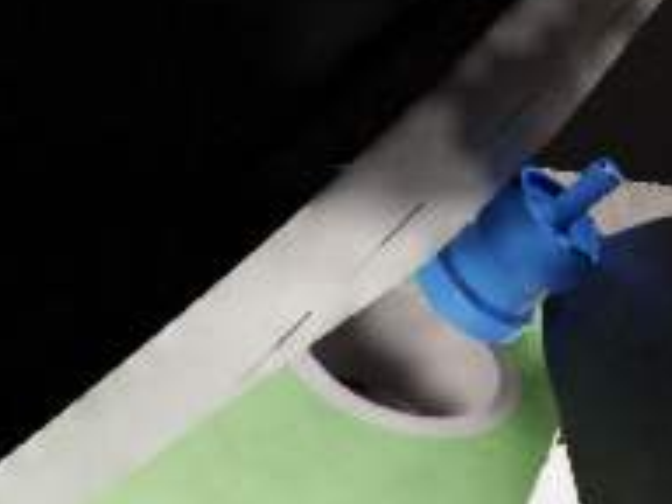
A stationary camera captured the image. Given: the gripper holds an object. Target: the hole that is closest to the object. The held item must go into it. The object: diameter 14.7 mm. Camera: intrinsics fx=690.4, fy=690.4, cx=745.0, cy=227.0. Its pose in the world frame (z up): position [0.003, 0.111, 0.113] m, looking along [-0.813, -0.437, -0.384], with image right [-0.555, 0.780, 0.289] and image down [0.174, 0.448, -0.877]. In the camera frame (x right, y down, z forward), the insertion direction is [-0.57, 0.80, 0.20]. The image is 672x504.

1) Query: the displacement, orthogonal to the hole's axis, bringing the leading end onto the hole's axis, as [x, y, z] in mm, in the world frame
[5.6, 2.2, 1.3]
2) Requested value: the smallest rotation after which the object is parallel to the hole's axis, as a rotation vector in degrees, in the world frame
[13, 9, 2]
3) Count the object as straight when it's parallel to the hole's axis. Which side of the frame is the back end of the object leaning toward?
Right
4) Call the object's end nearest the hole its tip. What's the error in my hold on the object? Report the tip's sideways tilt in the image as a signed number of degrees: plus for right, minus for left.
-15.3°
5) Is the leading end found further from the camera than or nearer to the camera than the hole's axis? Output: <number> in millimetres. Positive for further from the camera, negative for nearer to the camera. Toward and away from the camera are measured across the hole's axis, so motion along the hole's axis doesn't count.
+6
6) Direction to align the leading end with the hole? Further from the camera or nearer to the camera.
nearer
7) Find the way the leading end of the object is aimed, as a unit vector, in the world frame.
[0.42, -0.39, -0.82]
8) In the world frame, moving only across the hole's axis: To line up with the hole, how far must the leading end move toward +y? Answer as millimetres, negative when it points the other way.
+2
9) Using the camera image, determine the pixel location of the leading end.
(466, 294)
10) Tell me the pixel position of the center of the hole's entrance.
(408, 347)
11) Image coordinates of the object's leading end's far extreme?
(482, 268)
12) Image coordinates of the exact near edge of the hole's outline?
(372, 402)
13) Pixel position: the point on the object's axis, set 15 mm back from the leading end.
(563, 211)
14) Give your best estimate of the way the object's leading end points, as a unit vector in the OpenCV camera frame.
[-0.77, 0.62, 0.15]
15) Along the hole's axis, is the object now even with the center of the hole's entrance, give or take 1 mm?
no
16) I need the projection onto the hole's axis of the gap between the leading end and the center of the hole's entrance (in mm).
6
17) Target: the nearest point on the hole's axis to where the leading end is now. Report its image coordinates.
(433, 307)
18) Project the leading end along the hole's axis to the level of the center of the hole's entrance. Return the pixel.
(443, 331)
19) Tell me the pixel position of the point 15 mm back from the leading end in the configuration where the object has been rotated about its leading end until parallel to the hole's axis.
(534, 187)
